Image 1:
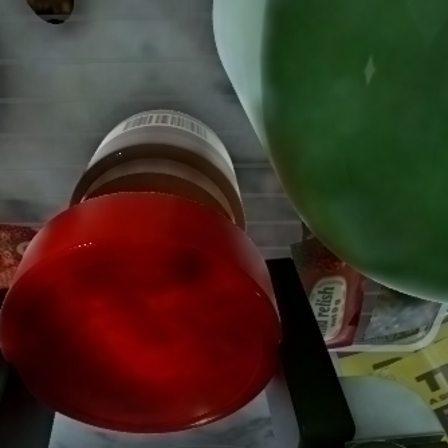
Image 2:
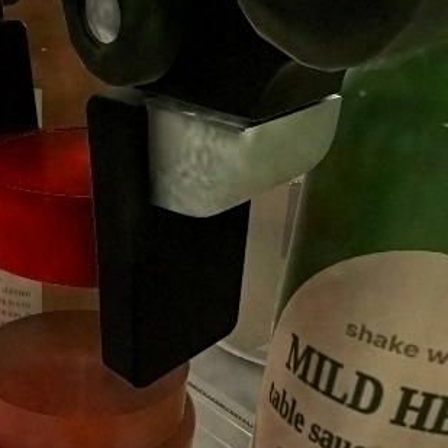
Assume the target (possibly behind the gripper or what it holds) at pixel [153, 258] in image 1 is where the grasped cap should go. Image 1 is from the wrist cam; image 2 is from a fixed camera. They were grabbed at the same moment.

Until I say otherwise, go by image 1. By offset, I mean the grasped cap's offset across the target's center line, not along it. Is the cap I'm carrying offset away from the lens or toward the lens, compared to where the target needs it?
It's offset toward the lens.
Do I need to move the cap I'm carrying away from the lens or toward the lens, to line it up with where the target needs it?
I need to move it away from the lens.
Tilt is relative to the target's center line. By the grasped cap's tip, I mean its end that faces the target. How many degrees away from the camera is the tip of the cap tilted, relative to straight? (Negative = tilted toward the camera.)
-5°
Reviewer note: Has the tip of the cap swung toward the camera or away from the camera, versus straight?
The tip has swung 5° toward the camera.
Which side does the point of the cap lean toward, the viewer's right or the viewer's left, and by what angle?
The viewer's left, 2°
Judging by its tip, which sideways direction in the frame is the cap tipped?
Left
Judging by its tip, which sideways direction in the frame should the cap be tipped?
Right
